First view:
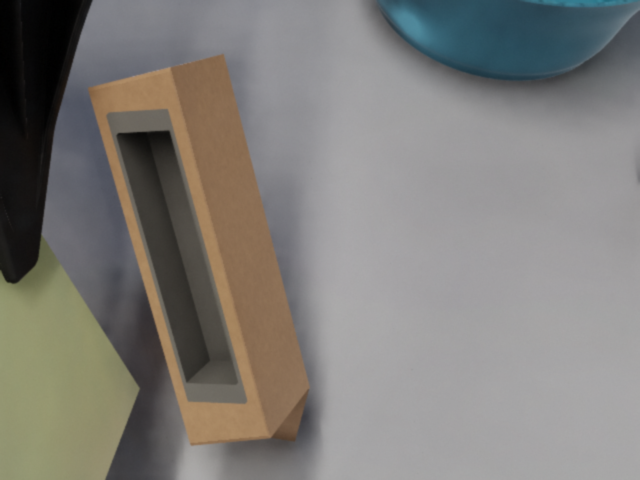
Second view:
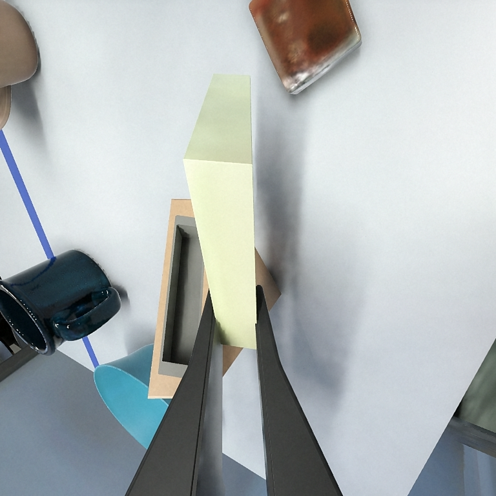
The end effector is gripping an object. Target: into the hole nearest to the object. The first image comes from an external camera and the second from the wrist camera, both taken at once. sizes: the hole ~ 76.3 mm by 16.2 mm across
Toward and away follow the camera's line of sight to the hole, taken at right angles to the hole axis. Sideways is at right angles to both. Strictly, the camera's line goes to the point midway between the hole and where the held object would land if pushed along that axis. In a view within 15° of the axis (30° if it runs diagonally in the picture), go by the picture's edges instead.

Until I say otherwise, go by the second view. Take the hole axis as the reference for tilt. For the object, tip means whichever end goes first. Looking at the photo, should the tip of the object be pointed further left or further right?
It should be pointed further right.

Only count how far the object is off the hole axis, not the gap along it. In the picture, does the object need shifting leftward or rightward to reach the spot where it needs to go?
It needs shifting leftward.

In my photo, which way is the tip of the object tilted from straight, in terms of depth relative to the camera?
Toward the camera
